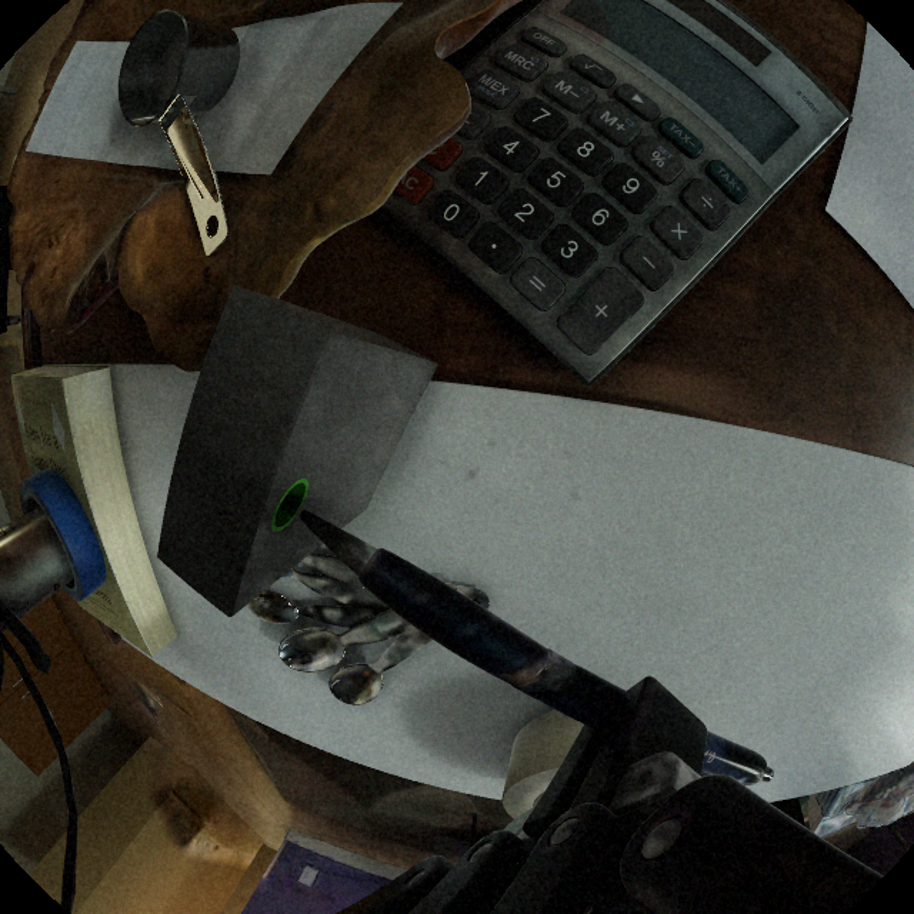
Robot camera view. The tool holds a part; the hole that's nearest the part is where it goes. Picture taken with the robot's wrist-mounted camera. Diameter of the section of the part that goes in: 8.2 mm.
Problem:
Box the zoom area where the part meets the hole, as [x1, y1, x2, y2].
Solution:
[210, 440, 450, 680]
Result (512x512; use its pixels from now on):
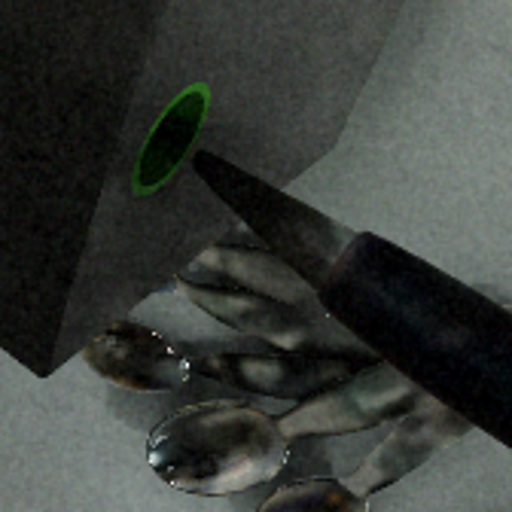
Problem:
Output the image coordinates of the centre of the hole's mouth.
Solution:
(172, 140)
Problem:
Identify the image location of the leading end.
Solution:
(194, 155)
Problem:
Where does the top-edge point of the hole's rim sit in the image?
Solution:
(201, 93)
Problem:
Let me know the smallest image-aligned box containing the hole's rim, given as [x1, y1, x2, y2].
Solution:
[139, 92, 203, 186]
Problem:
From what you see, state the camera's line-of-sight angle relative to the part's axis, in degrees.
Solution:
74 degrees
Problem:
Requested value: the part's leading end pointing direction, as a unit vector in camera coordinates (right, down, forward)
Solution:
[-0.82, -0.56, 0.05]
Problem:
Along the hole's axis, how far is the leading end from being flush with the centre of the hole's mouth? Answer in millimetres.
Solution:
3.5 mm
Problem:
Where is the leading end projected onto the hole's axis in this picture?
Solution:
(201, 159)
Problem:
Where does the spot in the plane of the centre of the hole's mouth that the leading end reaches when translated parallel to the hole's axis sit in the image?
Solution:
(163, 135)
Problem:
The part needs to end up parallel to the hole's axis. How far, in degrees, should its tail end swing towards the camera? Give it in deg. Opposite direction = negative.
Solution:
+2
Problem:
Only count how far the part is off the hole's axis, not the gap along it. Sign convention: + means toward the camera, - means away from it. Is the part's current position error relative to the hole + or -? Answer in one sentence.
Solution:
The error is +.
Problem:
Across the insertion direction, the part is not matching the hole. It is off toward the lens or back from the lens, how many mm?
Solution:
Toward the lens, 2.6 mm.
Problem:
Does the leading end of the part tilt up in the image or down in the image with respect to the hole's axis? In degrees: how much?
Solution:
Up, 5 degrees
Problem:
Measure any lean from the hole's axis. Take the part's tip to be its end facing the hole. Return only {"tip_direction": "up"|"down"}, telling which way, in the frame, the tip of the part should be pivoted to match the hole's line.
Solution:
{"tip_direction": "down"}
